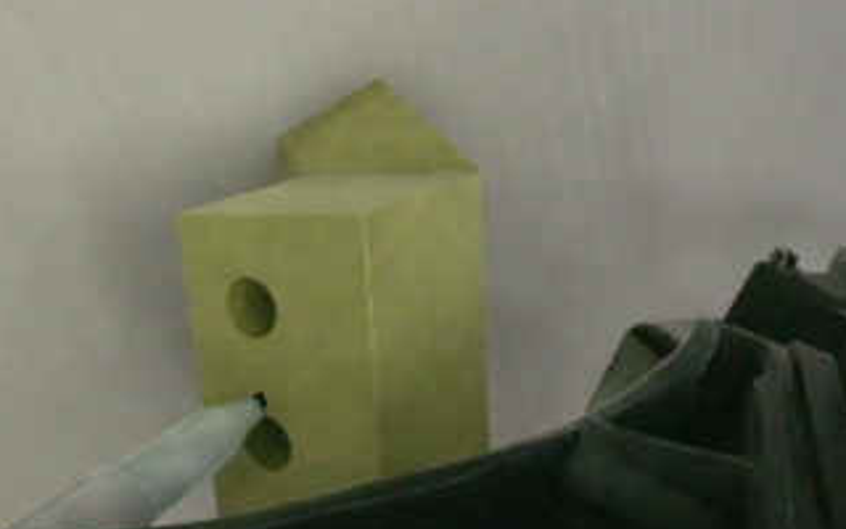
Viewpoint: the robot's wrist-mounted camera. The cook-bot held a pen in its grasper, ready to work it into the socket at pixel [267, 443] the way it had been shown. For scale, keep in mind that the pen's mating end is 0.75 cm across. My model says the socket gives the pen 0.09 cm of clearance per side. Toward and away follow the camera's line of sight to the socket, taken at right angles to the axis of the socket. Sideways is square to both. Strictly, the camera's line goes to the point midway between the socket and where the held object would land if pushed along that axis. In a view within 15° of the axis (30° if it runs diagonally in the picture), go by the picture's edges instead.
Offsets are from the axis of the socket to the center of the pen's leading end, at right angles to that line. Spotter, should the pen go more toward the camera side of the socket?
No
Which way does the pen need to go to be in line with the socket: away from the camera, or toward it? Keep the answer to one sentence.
It needs to go away from the camera.
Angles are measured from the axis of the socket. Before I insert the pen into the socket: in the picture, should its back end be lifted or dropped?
Lifted
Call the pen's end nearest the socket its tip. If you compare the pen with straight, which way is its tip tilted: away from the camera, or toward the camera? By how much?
Away from the camera, 3 degrees
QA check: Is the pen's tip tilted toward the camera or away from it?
The tip is tilted 3° away from the camera.
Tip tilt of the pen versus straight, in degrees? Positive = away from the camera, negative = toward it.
+3°
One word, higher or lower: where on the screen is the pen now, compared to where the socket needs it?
higher
